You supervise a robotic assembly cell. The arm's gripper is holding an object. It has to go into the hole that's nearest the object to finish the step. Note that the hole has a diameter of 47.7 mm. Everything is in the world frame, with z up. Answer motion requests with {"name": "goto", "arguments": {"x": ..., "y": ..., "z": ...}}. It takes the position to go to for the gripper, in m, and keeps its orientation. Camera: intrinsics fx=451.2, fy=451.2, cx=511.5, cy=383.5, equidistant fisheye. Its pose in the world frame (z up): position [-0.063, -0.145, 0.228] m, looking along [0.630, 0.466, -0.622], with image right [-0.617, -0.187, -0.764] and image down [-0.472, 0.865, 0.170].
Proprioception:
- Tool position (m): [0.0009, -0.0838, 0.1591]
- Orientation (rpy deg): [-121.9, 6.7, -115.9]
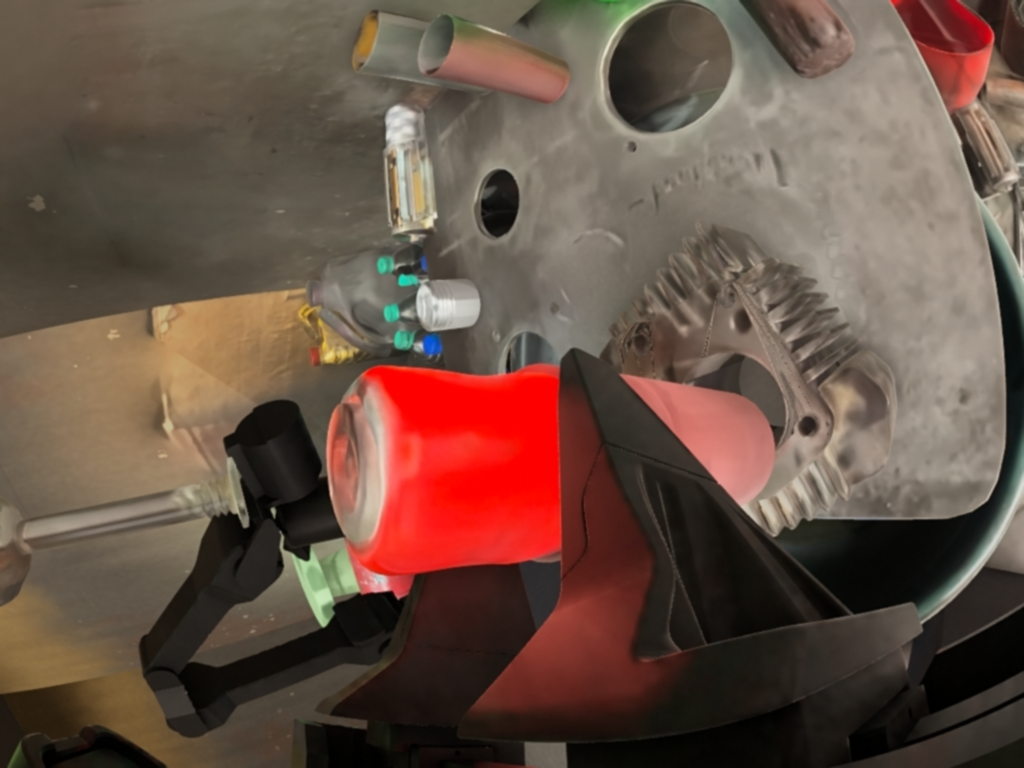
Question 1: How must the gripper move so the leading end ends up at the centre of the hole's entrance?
{"name": "goto", "arguments": {"x": 0.0069, "y": -0.0960, "z": 0.1511}}
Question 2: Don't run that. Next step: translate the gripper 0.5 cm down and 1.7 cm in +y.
{"name": "goto", "arguments": {"x": 0.0009, "y": -0.0668, "z": 0.1541}}
